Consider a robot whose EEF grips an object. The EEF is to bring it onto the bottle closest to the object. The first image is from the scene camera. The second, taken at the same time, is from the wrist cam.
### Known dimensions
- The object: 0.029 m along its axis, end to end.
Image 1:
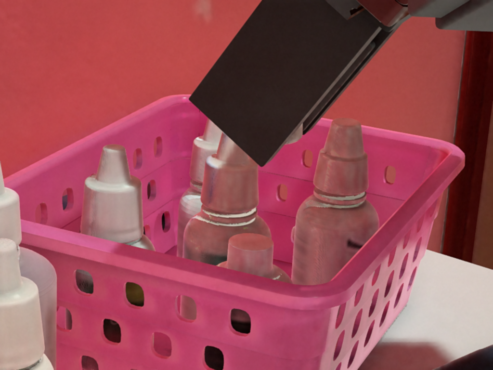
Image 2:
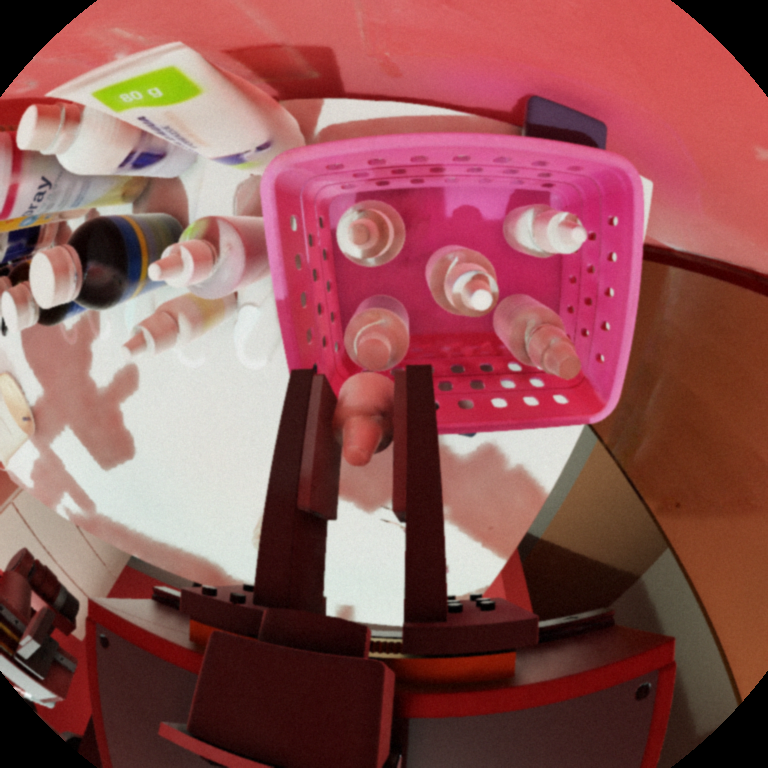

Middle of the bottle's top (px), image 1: (251, 241)
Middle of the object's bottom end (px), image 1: (268, 134)
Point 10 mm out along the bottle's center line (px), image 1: (253, 210)
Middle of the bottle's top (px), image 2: (373, 354)
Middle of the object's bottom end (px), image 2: (369, 399)
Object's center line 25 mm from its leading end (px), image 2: (359, 447)
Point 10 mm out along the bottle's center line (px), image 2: (370, 363)
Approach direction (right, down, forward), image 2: [0.06, -0.45, 0.89]
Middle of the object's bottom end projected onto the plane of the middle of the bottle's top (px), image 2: (378, 359)
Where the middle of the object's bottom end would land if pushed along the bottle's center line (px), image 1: (260, 240)
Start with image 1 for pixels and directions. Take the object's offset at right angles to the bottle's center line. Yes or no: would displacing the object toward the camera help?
Yes
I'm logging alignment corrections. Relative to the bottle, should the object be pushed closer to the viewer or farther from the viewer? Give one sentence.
It should be pushed closer to the viewer.
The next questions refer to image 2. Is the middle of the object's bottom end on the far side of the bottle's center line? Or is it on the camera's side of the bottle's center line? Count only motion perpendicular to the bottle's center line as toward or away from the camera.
Far side
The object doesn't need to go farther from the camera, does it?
No, it doesn't.
